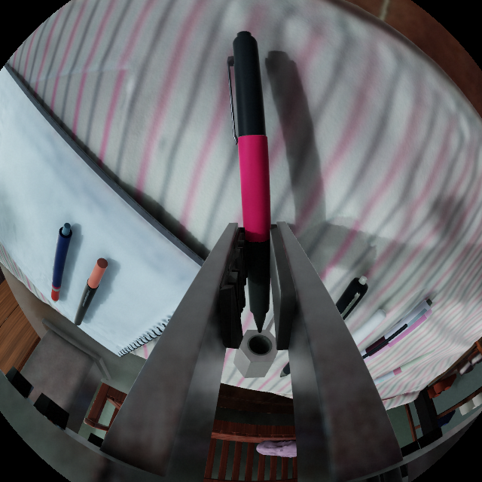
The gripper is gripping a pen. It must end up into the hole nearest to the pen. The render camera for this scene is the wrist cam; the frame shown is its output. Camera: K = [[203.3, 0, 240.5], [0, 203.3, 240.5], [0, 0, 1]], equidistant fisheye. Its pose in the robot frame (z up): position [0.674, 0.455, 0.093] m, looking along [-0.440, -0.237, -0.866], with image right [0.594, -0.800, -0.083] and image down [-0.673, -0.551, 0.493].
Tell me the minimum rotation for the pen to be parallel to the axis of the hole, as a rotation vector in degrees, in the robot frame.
[4, -7, -11]
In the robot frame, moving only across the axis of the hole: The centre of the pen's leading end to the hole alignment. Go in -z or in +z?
+z
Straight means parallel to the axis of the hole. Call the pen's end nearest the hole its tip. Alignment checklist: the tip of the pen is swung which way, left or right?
right
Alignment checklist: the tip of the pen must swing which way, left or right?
left
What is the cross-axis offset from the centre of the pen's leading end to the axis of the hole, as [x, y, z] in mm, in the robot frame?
[0.3, -0.5, 7.2]
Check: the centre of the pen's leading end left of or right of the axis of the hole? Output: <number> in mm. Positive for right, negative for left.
-2.3
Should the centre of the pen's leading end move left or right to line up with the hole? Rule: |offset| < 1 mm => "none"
right
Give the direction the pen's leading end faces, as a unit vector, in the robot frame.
[-0.75, -0.65, 0.14]
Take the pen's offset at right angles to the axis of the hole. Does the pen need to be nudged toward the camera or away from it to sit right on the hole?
Toward it
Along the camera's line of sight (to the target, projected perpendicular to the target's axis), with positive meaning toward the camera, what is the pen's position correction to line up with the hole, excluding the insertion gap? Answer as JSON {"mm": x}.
{"mm": 6.8}
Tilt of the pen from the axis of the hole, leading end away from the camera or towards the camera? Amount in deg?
towards, 5.1°
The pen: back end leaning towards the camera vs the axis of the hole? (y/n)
no
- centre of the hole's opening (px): (259, 344)
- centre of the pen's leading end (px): (259, 331)
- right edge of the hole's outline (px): (270, 347)
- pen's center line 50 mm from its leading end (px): (257, 243)
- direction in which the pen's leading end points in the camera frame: [0.06, 0.93, 0.36]
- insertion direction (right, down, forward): [-0.12, 0.86, 0.50]
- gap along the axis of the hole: 2.1 mm
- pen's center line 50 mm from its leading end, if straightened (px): (283, 253)
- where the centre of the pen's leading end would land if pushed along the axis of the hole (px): (259, 333)
